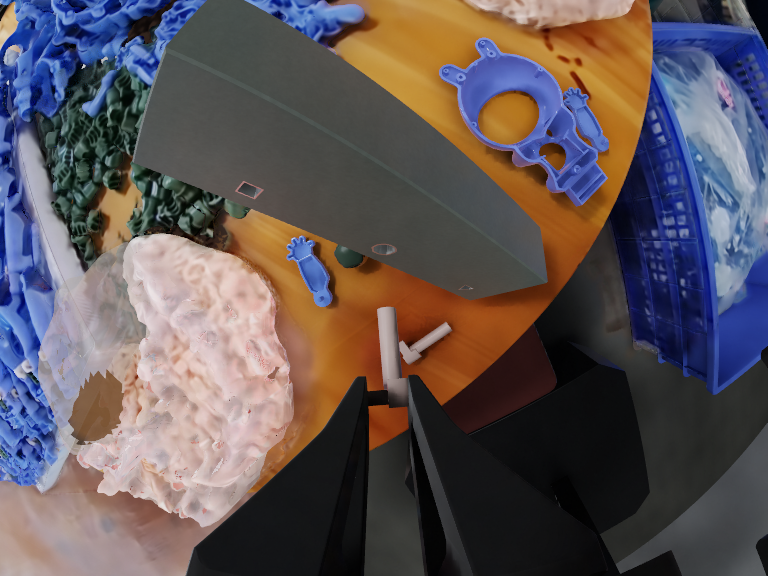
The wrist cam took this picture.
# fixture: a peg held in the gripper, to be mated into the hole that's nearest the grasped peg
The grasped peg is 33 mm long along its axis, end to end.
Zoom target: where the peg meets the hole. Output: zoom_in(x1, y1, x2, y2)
zoom_in(290, 180, 500, 390)
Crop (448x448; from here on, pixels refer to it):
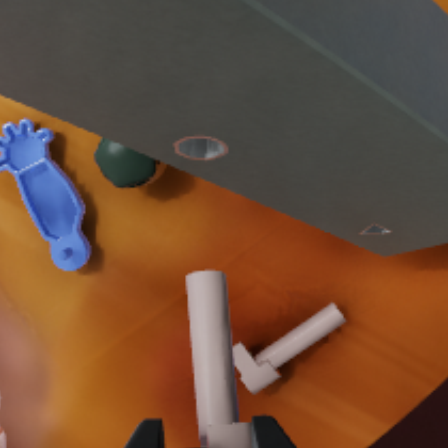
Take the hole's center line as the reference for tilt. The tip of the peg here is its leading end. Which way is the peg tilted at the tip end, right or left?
Left
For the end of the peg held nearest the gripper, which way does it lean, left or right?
right
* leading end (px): (205, 275)
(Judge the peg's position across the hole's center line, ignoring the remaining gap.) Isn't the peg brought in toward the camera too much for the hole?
Yes
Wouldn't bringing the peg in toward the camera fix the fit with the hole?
No
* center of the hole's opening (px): (200, 148)
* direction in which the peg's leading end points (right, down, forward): [-0.08, -0.95, 0.32]
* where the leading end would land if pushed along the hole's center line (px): (212, 143)
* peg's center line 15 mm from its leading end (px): (213, 370)
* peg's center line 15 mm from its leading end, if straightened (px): (201, 370)
